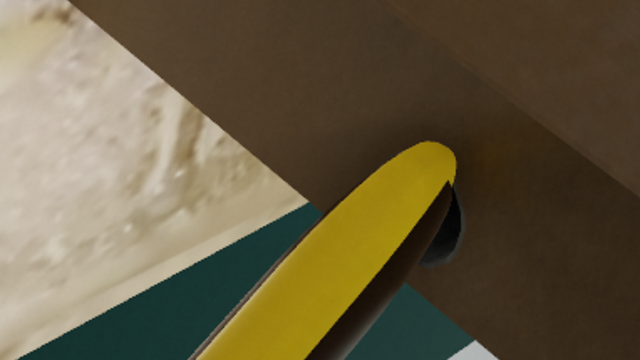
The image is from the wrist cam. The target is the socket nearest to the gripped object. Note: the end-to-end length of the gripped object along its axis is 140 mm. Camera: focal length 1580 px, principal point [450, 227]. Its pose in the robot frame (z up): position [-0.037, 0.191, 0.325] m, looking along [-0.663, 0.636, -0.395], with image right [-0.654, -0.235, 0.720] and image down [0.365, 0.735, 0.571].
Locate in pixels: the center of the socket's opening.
[420, 209]

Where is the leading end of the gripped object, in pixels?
[441, 161]

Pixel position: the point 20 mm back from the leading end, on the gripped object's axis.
[349, 265]

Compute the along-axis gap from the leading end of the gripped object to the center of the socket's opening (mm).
2.1

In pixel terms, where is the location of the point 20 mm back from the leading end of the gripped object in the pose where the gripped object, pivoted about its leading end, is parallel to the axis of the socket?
[300, 233]

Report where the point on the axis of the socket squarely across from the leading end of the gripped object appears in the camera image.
[406, 216]

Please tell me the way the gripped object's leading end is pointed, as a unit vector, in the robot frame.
[-0.96, 0.01, -0.29]

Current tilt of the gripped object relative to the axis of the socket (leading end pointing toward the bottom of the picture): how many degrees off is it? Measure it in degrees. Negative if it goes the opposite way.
-14

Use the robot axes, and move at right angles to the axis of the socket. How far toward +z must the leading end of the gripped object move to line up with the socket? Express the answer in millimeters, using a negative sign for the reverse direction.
-2.1

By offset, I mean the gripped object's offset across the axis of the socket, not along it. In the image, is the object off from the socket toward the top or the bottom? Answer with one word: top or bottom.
top

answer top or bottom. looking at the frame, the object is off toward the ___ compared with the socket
top

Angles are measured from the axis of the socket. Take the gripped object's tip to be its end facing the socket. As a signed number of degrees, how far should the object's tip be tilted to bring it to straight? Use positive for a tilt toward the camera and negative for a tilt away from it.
+10°

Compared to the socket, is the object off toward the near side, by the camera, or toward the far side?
Toward the near side, 8.8 mm.

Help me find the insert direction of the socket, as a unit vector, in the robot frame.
[-1.00, 0.00, 0.00]
